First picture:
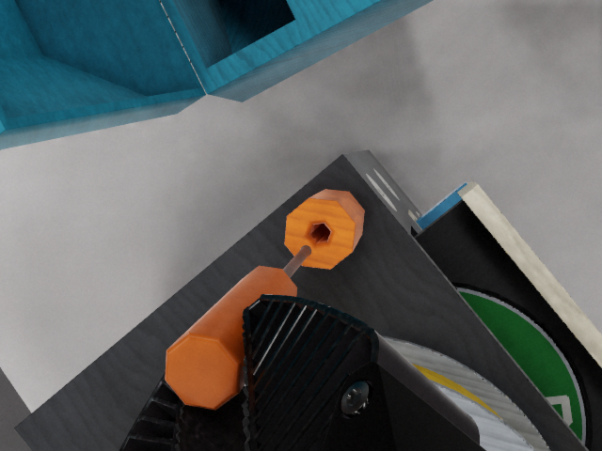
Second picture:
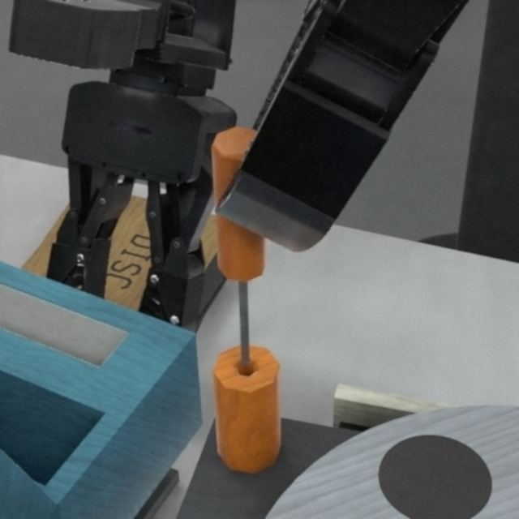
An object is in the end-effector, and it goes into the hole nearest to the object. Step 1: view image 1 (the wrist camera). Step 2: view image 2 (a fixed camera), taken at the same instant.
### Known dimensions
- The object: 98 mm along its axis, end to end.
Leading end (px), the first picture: (306, 249)
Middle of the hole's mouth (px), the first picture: (319, 233)
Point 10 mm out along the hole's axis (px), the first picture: (315, 237)
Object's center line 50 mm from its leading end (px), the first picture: (267, 296)
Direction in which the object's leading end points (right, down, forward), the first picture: [0.20, -0.19, 0.96]
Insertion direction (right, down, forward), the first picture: [0.15, -0.11, 0.98]
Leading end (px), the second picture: (245, 363)
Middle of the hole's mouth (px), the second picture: (246, 367)
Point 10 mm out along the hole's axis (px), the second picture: (245, 346)
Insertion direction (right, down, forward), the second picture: [0.02, 0.76, 0.65]
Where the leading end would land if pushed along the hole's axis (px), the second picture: (246, 377)
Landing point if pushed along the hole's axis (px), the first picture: (310, 246)
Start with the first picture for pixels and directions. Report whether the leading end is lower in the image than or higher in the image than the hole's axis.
Lower
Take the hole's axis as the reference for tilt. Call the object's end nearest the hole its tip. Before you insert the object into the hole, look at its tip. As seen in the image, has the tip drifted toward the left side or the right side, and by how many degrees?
The right side, 2.7 degrees
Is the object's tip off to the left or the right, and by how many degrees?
The right, 2.7°
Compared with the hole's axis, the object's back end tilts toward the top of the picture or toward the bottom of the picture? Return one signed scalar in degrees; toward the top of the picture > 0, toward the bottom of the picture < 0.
-4.6
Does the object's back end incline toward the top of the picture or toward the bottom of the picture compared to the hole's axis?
Down
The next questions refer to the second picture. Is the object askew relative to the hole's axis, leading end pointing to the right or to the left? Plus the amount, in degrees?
Left, 0.2°
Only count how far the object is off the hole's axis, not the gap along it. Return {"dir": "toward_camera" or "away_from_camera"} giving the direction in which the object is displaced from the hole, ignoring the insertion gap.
{"dir": "toward_camera"}
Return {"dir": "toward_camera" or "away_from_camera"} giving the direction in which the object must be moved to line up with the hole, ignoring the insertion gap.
{"dir": "away_from_camera"}
